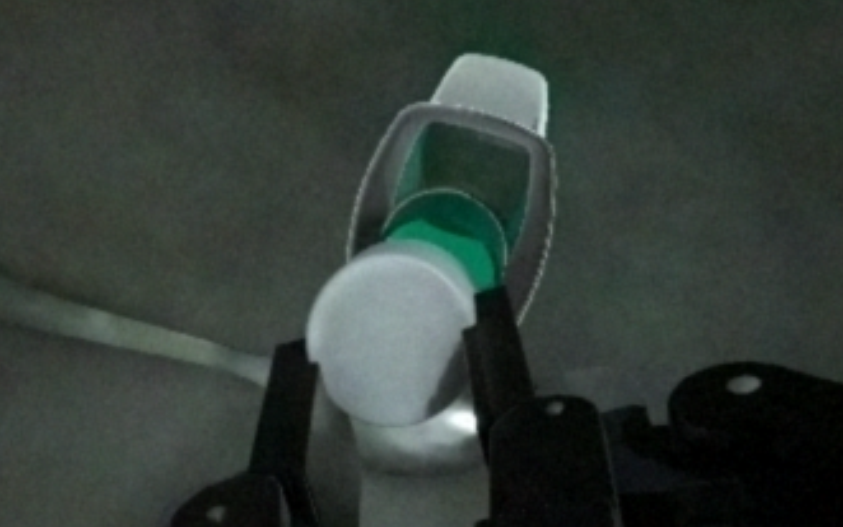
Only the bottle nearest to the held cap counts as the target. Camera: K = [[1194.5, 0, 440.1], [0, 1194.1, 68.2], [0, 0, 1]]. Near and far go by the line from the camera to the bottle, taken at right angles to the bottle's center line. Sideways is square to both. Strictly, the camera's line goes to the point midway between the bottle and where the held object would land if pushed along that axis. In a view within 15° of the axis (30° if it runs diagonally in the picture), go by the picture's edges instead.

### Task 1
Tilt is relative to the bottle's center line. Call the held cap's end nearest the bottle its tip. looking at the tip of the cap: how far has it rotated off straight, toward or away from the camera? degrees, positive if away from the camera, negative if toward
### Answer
+7°
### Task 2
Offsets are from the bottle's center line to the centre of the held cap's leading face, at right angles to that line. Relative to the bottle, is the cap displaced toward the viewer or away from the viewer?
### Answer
Away from the viewer
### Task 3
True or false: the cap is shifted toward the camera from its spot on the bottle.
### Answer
False
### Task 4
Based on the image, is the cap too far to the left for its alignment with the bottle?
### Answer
Yes
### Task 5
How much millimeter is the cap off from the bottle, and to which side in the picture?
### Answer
2 mm to the left
